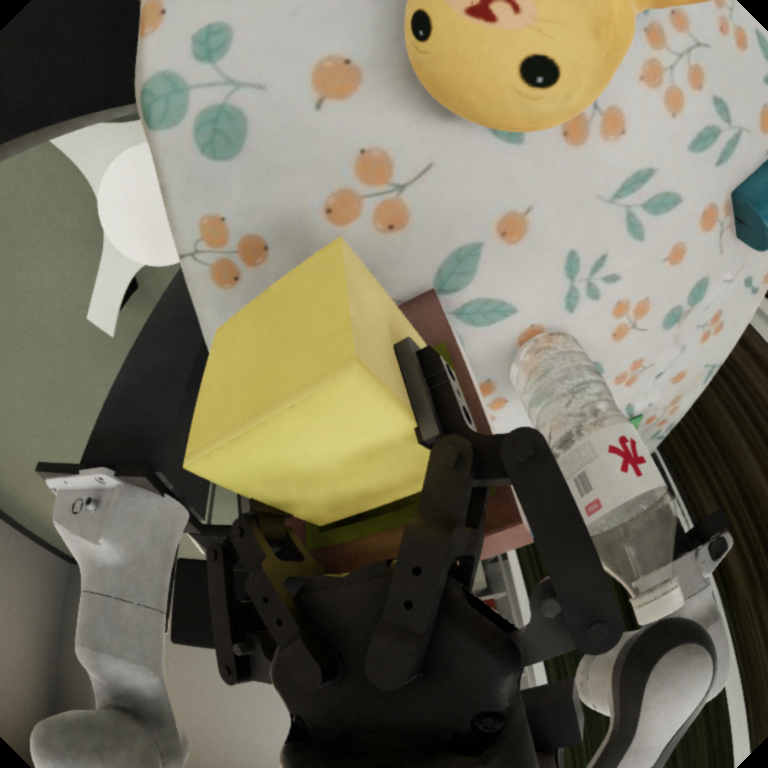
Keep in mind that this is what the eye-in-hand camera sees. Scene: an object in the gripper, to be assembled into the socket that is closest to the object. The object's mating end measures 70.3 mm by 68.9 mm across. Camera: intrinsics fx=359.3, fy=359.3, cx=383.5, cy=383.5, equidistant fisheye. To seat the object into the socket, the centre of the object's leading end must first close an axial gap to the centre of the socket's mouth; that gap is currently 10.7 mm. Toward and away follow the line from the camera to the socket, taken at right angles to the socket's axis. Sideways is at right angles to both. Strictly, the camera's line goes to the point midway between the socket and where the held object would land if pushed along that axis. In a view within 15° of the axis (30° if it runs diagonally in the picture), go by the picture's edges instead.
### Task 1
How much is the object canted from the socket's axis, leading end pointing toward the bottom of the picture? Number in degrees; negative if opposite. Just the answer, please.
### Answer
-4
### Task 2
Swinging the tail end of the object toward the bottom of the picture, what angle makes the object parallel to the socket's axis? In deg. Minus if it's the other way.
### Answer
-4
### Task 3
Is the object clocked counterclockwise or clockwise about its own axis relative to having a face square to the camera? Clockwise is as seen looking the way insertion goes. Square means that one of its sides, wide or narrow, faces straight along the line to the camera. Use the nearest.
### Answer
Clockwise
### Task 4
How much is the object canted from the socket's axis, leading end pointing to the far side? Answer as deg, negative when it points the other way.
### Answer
0
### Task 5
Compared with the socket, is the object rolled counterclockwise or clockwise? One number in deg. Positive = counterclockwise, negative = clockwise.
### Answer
0
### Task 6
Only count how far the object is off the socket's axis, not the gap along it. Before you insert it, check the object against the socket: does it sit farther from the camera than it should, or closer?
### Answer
Closer
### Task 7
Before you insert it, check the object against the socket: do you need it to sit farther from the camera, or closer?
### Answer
Farther
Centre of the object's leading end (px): [376, 434]
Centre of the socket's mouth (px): [379, 442]
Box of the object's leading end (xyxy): [316, 346, 466, 526]
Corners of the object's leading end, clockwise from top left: [316, 406], [428, 346], [466, 473], [320, 526]
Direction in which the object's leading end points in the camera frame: [0.53, 0.51, 0.68]
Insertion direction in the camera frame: [0.47, 0.56, 0.68]
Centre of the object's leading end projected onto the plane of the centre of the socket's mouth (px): [387, 444]
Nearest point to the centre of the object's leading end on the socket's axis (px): [368, 431]
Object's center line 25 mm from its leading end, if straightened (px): [346, 405]
